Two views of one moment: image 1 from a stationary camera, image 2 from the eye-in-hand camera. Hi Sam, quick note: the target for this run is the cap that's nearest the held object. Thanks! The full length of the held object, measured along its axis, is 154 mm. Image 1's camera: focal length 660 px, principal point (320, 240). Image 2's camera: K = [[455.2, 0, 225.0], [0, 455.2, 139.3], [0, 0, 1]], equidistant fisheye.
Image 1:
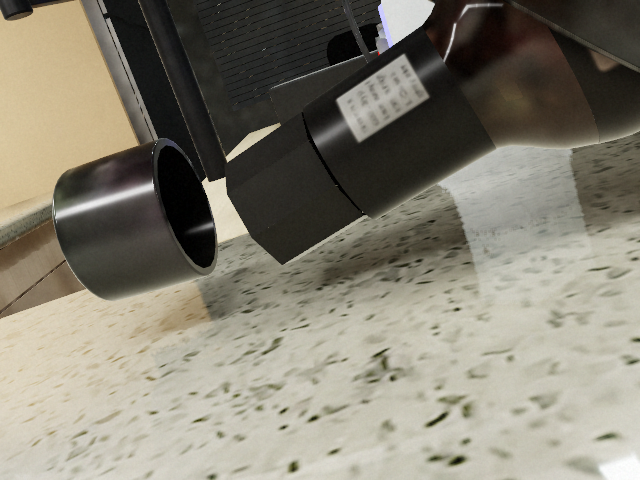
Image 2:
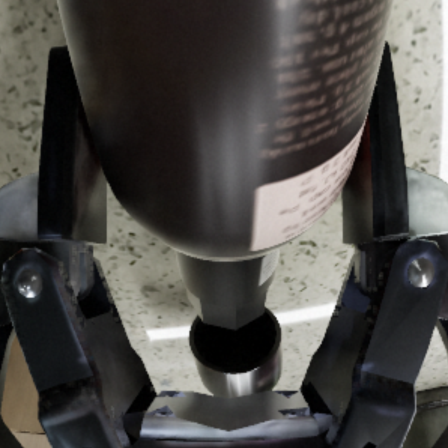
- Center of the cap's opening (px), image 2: (234, 334)
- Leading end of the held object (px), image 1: (261, 213)
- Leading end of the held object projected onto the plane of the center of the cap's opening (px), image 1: (198, 232)
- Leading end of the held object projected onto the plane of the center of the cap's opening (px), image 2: (233, 319)
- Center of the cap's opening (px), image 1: (187, 206)
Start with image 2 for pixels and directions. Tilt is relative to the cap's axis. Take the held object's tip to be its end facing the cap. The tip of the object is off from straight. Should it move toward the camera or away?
toward
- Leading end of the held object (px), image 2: (229, 292)
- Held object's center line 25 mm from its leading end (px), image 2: (228, 257)
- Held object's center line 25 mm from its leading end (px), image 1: (351, 155)
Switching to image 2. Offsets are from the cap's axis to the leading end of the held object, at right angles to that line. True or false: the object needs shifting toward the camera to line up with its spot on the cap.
True
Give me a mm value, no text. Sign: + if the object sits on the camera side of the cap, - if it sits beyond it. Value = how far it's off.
-6.6
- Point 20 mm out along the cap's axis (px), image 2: (229, 299)
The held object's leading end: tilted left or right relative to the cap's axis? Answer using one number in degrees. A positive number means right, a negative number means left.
-3
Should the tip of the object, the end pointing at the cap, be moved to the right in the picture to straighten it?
Yes
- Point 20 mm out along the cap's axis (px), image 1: (268, 182)
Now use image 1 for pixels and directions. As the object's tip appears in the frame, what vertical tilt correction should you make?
Tip tilted up
